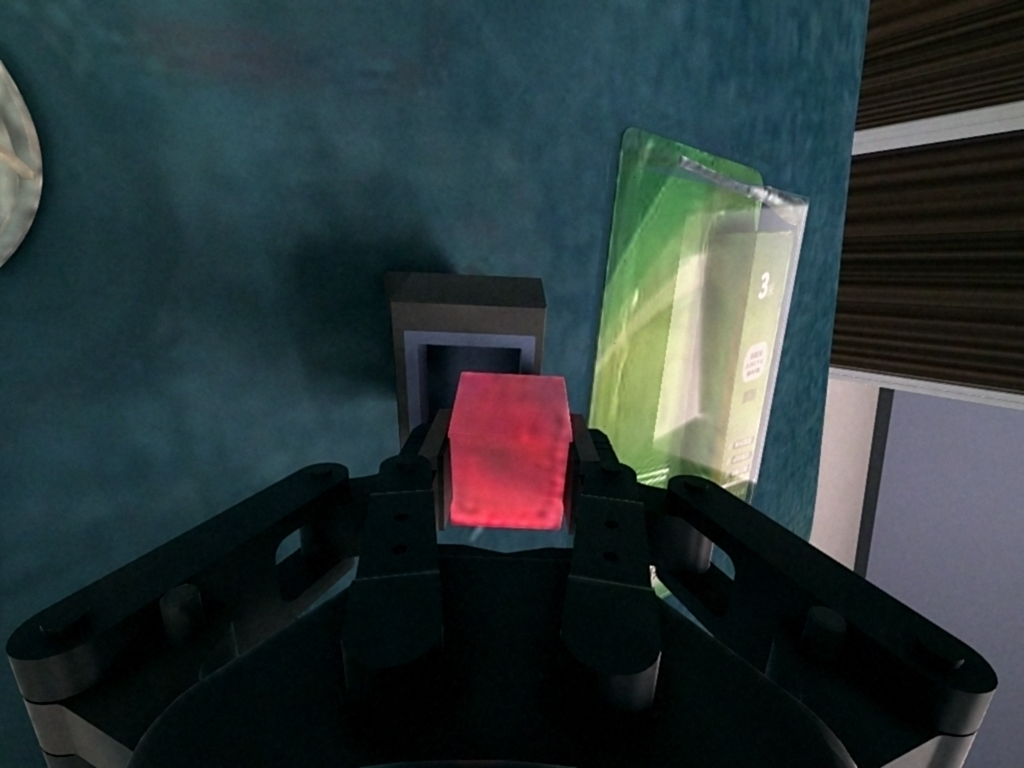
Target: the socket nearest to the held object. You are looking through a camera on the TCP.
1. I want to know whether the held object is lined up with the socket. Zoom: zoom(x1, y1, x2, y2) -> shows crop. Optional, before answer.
zoom(380, 230, 670, 520)
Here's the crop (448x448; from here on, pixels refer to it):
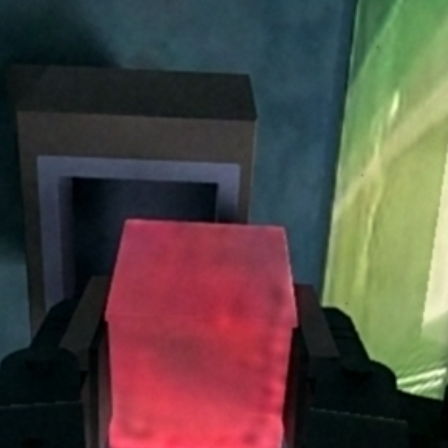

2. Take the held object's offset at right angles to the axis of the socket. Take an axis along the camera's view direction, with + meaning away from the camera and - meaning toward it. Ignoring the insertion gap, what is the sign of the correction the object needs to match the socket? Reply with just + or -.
-

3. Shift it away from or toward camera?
Toward

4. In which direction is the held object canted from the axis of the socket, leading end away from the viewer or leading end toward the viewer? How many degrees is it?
6 deg toward

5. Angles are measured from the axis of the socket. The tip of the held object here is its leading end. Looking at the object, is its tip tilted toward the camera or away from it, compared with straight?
toward

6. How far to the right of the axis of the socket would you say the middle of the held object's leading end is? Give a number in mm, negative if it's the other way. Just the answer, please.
15.4

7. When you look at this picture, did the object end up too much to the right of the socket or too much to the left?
right
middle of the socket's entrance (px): [138, 254]
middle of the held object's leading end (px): [201, 290]
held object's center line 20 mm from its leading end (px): [199, 346]
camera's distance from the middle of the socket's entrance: 17.2 cm
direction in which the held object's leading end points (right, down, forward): [0.02, -0.52, 0.85]
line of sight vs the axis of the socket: 28 deg
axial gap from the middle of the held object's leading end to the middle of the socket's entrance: 5.3 mm
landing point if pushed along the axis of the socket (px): [202, 279]
